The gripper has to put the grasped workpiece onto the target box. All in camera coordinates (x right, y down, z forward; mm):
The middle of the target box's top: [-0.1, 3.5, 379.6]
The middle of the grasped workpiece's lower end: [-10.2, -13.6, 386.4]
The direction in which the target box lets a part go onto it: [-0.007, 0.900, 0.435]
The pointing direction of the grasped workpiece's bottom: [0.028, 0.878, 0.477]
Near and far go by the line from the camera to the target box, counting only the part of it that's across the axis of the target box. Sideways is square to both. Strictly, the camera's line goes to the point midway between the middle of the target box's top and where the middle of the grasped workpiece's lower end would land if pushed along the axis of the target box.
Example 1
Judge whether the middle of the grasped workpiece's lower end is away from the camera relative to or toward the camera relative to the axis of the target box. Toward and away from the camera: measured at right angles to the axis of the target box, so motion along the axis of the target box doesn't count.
Away
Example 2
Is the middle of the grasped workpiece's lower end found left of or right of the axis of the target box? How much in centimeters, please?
1.00 cm left
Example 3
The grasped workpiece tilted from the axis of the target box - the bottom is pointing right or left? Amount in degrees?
2 degrees right
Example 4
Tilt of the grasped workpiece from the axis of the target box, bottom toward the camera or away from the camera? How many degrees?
3 degrees away
